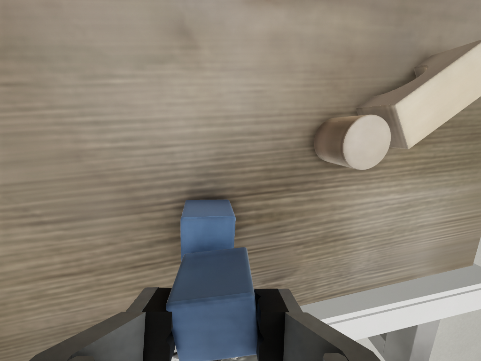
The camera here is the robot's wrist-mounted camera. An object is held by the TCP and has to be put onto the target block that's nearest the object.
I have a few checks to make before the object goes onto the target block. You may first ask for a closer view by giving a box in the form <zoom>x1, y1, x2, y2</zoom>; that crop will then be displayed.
<zoom>140, 190, 310, 360</zoom>
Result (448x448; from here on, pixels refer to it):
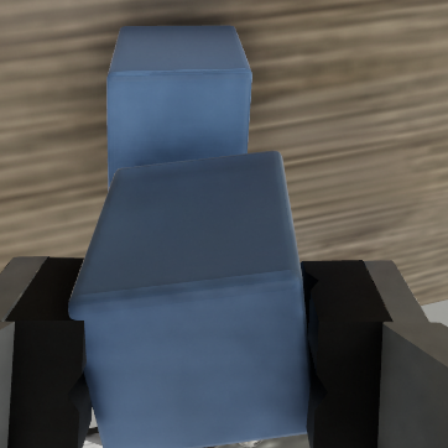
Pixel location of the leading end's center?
(207, 221)
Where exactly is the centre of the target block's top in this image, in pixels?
(179, 140)
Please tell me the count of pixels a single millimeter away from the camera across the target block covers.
4.4
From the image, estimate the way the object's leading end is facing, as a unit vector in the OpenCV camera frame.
[-0.05, -0.27, 0.96]
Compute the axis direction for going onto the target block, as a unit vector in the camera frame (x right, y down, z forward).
[-0.18, -0.26, 0.95]
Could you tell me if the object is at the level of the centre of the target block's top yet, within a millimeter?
No
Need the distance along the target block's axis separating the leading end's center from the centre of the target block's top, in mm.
13.4 mm
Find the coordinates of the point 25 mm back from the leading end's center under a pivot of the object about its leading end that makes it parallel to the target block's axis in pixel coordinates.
(220, 355)
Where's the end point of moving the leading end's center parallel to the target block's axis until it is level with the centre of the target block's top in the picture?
(203, 174)
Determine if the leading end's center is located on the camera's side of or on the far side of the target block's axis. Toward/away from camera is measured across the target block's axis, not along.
Far side
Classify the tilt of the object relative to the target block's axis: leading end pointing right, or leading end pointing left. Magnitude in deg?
Right, 7°
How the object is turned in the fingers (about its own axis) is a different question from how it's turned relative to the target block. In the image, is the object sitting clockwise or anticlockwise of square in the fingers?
anticlockwise
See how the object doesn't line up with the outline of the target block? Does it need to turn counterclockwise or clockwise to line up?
clockwise
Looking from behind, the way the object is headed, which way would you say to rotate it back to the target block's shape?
Clockwise.
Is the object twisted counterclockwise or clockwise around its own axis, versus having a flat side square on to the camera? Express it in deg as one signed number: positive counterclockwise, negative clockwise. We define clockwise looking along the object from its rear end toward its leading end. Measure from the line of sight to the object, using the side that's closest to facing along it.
11
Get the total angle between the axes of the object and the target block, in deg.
7°
